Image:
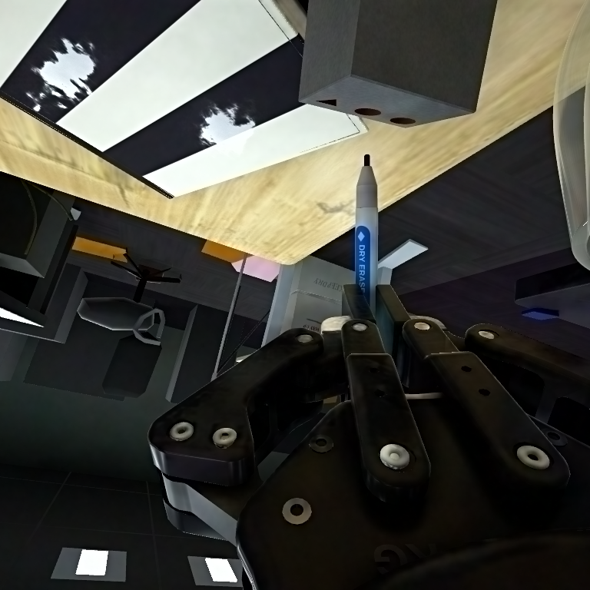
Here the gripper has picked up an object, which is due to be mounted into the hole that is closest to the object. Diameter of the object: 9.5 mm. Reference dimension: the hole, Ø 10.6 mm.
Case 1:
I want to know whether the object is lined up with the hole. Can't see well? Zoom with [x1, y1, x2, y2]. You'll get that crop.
[280, 80, 460, 260]
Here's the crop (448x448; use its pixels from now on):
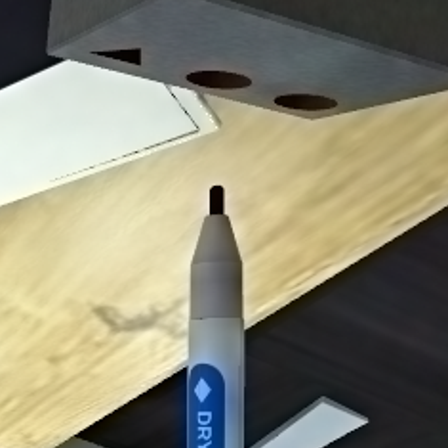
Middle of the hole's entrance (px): (218, 80)
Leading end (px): (216, 185)
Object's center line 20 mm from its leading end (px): (216, 308)
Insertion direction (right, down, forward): [0.11, -0.97, -0.21]
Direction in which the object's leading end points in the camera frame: [-0.02, -0.99, -0.12]

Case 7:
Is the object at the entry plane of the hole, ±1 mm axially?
No
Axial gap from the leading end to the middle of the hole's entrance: 15.6 mm
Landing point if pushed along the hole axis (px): (231, 85)
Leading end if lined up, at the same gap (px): (204, 181)

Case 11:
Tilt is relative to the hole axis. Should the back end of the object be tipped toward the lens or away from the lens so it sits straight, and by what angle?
Away from the lens, 4°

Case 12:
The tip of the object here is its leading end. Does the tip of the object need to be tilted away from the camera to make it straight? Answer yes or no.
no

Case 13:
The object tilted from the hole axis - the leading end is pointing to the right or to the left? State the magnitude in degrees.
8° left

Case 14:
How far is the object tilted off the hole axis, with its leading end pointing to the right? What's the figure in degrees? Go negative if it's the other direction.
-8

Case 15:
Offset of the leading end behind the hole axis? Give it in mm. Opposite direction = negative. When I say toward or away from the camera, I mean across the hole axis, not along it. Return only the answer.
+2.3
